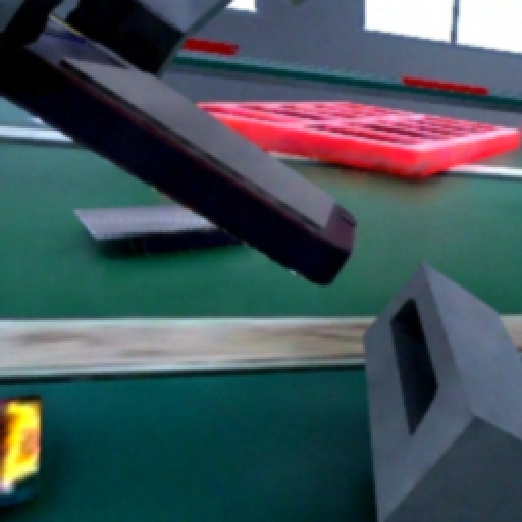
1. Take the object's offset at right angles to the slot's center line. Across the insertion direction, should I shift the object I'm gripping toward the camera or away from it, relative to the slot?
I should shift it toward the camera.

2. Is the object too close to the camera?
No.

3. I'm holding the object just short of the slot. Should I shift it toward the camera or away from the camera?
I should shift it toward the camera.

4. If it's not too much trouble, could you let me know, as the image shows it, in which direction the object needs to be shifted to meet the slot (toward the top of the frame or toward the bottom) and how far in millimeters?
Toward the bottom of the frame, 13.6 mm

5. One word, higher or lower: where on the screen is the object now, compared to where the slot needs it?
higher

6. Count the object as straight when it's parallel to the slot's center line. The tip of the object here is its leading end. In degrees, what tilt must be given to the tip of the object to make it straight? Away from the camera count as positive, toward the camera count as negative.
+7°

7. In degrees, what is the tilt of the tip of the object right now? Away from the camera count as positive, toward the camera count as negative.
-7°

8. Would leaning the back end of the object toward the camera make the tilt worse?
No
